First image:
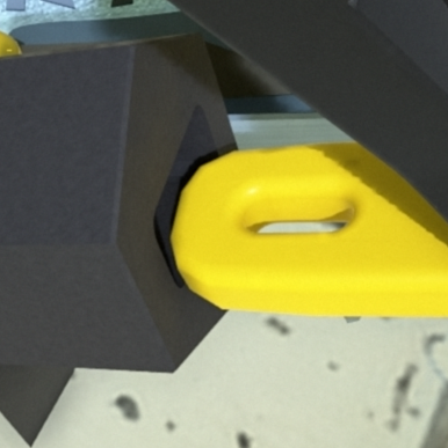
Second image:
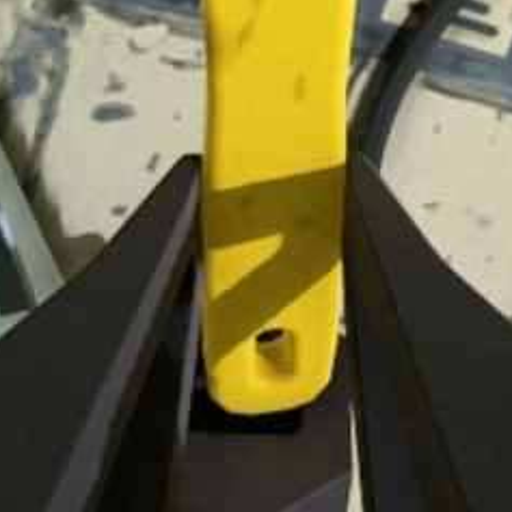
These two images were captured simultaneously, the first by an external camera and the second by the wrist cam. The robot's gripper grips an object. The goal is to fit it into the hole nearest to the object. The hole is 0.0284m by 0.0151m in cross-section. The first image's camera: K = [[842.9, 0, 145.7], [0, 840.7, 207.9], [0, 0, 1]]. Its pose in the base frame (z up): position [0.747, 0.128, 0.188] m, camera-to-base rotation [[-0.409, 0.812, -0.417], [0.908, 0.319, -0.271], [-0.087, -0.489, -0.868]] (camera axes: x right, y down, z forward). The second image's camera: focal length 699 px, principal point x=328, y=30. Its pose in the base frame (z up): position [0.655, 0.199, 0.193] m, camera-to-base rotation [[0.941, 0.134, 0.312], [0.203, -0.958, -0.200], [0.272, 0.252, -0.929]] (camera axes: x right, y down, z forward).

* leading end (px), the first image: x=182, y=228
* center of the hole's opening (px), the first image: x=190, y=193
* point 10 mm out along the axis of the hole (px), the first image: x=254, y=190
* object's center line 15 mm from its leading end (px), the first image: x=283, y=227
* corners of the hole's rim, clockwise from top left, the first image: x=199, y=96, x=223, y=167, x=180, y=297, x=149, y=224
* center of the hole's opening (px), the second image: x=232, y=394
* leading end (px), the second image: x=268, y=391
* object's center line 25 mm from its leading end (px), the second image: x=270, y=309
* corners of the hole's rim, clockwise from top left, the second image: x=167, y=356, x=306, y=361, x=303, y=436, x=151, y=431
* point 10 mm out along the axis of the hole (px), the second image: x=231, y=364
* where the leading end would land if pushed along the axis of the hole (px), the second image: x=268, y=392
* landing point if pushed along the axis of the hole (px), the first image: x=179, y=228
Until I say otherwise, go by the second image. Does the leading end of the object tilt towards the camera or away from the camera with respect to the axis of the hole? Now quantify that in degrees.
0°
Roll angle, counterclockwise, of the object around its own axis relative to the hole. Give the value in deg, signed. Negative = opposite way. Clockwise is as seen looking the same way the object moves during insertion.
+11
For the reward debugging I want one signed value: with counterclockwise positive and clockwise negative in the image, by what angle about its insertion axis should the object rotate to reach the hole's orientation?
-11°
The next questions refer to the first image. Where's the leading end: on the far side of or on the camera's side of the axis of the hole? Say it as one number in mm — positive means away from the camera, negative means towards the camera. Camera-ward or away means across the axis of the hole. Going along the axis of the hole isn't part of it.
-4.6
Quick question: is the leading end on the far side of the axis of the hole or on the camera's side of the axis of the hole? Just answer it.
camera's side
